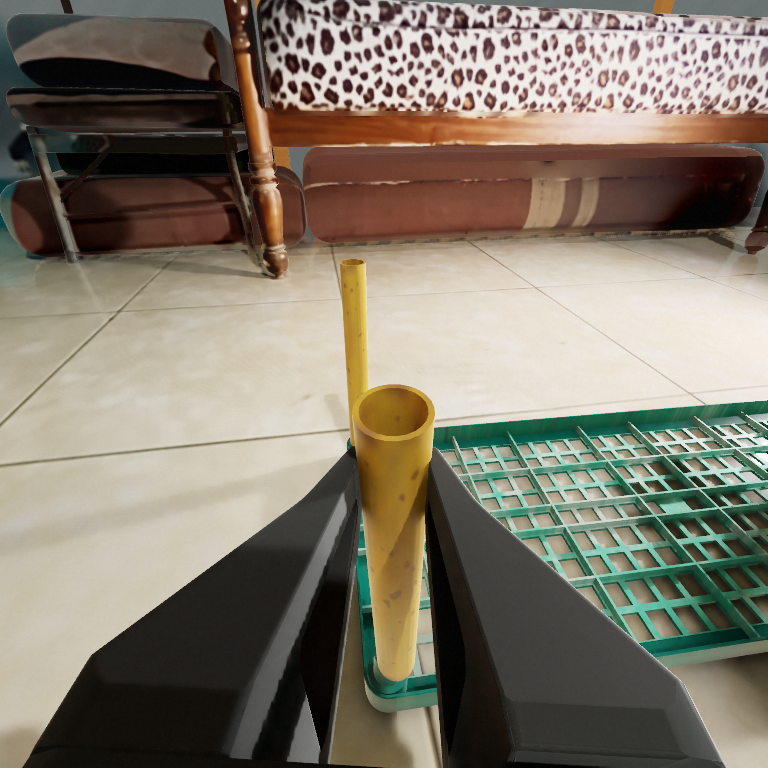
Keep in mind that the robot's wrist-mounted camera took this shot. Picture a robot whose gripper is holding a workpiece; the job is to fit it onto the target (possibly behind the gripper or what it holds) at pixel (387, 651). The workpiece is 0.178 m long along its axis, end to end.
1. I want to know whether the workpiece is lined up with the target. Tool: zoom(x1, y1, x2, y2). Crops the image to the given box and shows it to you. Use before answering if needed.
zoom(330, 570, 490, 730)
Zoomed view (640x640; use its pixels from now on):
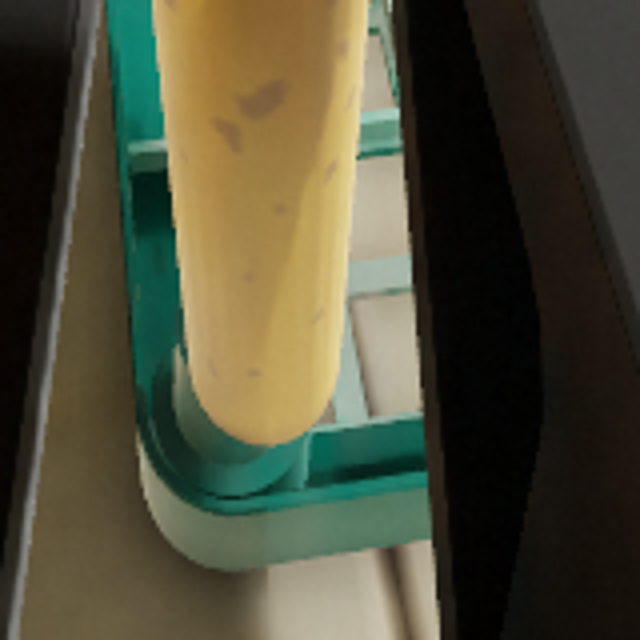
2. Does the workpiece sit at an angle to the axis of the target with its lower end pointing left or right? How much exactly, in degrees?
Right, 1°
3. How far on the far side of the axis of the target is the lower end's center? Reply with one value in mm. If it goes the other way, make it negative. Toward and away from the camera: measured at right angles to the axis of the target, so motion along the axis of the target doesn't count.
-5.8
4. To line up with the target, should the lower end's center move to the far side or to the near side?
Far side
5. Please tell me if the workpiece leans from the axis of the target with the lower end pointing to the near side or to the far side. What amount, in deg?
Far side, 7°
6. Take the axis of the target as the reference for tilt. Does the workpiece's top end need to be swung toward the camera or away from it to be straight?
The top end needs to be swung away from the camera.
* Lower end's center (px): (263, 354)
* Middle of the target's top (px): (231, 325)
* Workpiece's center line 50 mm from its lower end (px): (262, 205)
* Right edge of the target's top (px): (289, 328)
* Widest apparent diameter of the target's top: 127 px
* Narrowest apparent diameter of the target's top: 114 px
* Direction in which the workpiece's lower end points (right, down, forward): [0.02, 0.77, 0.64]
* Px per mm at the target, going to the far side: 8.2
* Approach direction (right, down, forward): [0.00, 0.84, 0.54]
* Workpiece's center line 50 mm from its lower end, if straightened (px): (270, 149)
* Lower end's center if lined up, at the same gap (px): (232, 304)
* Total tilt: 7°
